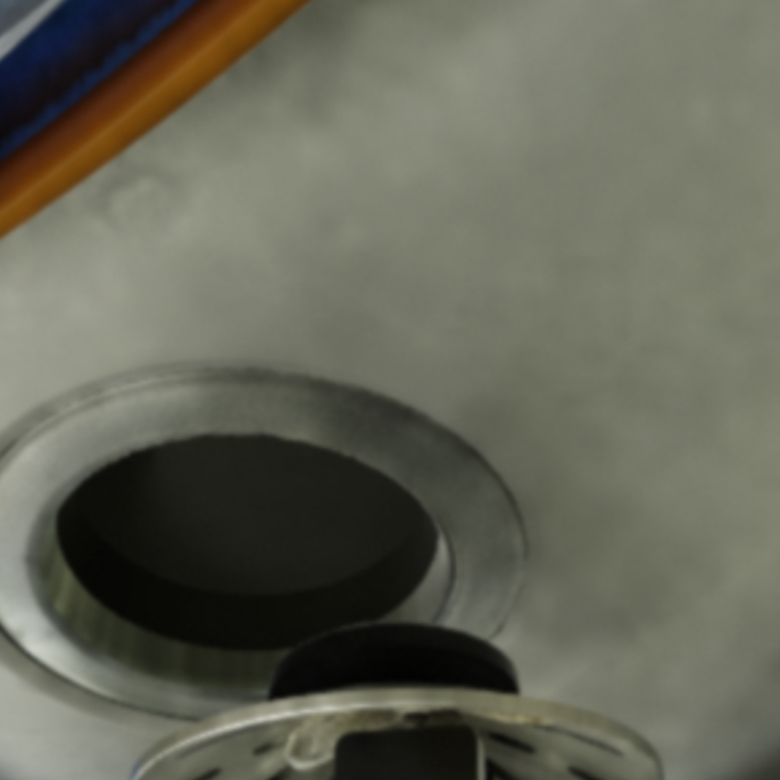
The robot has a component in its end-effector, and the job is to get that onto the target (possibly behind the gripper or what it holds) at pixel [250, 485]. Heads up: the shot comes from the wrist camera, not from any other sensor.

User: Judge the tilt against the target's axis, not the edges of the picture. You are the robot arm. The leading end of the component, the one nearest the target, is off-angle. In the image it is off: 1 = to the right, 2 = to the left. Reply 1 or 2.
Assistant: 1
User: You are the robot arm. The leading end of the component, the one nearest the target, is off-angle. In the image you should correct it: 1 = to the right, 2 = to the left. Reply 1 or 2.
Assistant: 2
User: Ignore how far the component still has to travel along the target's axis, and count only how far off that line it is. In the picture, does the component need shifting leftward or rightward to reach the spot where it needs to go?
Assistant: It needs shifting leftward.
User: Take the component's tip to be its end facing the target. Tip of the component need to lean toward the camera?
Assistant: No
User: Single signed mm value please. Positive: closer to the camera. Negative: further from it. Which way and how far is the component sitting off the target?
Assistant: 18
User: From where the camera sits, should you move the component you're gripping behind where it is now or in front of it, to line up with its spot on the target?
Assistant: Behind
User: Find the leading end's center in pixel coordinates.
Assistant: (393, 672)
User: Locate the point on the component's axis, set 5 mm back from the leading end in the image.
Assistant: (393, 699)
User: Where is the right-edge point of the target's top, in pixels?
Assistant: (431, 485)
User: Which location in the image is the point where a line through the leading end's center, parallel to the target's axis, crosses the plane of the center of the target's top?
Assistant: (374, 426)
